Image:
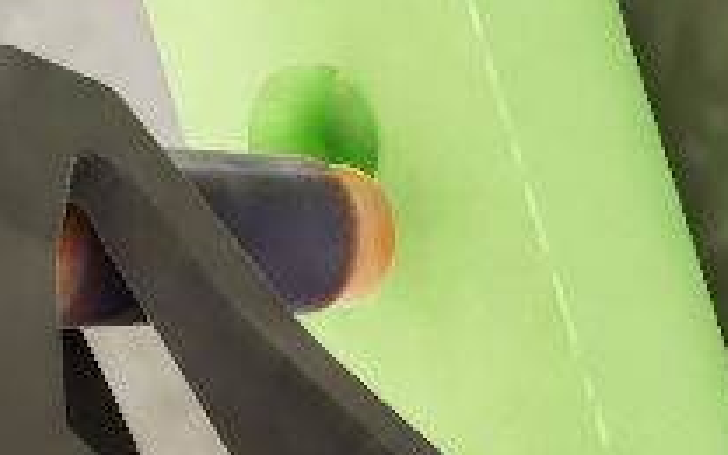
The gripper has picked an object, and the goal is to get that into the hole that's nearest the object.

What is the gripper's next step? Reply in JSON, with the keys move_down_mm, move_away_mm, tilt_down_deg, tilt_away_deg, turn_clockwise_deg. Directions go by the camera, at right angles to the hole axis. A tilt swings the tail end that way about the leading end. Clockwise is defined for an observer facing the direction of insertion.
{"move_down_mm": -11.7, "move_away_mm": 7.1, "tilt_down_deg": 9, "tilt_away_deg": -1, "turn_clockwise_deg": 0}
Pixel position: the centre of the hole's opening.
(311, 142)
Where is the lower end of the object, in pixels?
(340, 236)
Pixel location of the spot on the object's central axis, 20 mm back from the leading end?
(226, 235)
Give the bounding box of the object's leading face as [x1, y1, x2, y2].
[285, 166, 398, 307]
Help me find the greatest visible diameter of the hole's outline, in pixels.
162
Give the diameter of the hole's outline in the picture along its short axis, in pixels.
131
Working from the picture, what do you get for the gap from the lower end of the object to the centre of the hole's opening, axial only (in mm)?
8.3
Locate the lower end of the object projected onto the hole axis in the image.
(271, 149)
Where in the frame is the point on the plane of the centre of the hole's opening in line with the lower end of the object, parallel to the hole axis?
(379, 226)
